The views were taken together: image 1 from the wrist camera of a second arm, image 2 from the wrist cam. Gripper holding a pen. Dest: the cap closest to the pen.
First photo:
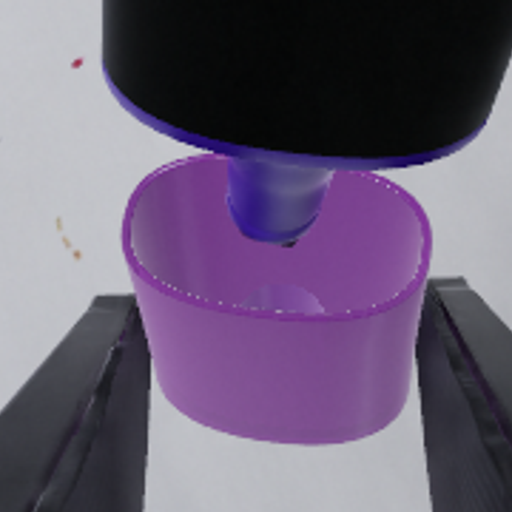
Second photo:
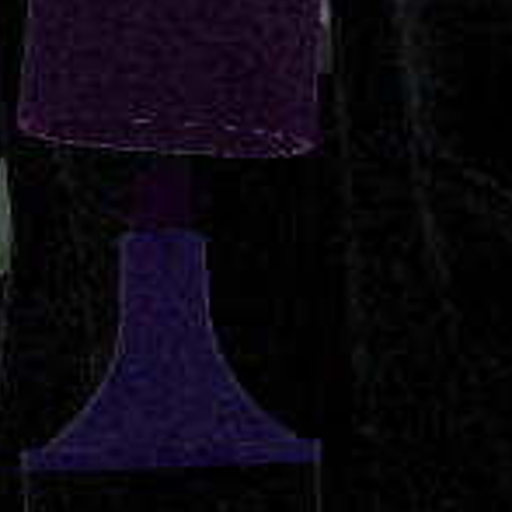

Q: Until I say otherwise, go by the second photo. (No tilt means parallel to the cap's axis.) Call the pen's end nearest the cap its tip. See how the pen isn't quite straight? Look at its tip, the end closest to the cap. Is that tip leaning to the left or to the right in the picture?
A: Left
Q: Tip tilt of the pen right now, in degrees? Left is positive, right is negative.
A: +7°
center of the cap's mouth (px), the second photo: [164, 137]
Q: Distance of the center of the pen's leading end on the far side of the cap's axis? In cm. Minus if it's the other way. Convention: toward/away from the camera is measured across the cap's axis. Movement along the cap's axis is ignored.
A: 0.2
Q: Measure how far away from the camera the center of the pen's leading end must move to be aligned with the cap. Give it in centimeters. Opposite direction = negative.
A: -0.2
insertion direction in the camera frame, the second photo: [0.08, -1.00, -0.04]
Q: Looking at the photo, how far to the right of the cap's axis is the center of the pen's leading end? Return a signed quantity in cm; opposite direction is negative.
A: 0.0
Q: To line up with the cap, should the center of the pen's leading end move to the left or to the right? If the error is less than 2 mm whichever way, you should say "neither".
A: neither
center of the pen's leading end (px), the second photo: [160, 163]
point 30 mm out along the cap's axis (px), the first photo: [264, 20]
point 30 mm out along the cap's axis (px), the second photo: [137, 467]
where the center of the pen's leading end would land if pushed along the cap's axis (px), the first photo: [268, 251]
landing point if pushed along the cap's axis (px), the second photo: [162, 141]
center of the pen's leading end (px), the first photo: [267, 239]
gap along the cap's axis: 0.2 cm
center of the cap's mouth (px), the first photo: [275, 233]
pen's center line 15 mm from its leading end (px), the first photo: [285, 146]
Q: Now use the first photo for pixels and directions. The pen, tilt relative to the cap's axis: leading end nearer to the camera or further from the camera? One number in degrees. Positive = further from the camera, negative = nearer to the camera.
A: 1
